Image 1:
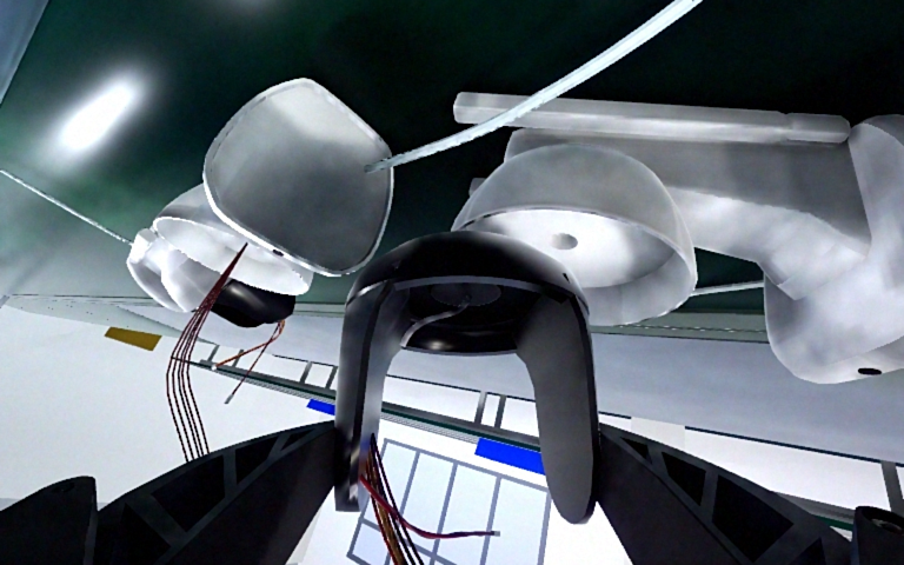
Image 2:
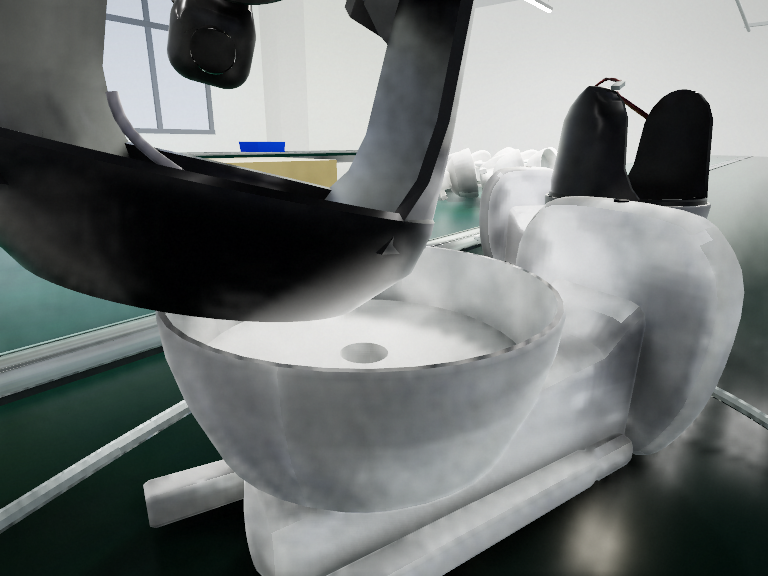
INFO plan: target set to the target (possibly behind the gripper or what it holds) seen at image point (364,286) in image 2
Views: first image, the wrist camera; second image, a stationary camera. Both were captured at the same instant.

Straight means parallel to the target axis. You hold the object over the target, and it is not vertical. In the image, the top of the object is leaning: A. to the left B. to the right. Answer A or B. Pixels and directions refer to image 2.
B

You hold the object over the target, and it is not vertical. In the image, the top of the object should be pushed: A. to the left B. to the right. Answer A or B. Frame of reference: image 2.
A

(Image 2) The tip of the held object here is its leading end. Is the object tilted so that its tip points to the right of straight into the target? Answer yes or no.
no

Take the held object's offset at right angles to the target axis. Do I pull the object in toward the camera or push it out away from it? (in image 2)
Push it out away from the camera, 7 mm.

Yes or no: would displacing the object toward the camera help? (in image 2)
No

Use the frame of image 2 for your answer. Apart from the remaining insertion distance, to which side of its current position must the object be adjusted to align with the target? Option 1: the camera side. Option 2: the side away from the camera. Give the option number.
2

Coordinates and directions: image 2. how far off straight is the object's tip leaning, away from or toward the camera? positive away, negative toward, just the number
-3°

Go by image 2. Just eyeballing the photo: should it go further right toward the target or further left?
It should go further right.
